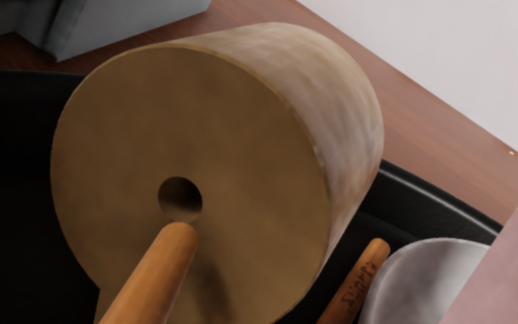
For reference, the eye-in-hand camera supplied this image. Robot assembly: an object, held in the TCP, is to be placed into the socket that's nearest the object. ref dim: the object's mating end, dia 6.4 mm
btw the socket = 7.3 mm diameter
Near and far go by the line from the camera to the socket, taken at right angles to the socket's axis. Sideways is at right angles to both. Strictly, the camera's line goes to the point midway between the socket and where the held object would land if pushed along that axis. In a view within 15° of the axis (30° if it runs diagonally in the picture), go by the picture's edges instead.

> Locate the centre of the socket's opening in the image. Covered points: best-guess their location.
(179, 200)
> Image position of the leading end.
(180, 237)
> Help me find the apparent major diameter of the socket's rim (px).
50 px
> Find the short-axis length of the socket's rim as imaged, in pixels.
42 px
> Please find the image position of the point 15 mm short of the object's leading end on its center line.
(151, 290)
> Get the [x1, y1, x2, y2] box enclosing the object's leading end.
[160, 218, 200, 255]
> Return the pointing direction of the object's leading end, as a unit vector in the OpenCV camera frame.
[0.01, -0.22, 0.97]
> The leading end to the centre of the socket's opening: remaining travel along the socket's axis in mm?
5.4 mm
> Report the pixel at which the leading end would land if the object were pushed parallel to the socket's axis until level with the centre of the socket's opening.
(197, 223)
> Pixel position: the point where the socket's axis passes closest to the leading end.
(161, 213)
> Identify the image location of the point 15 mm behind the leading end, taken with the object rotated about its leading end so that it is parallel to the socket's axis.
(118, 288)
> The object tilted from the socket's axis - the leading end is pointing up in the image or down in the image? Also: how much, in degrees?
Up, 10°
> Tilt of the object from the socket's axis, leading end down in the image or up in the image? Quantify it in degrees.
Up, 10°
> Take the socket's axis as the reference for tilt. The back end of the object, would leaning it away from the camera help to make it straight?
Yes
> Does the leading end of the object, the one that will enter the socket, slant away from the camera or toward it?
away
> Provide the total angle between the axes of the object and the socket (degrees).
15°
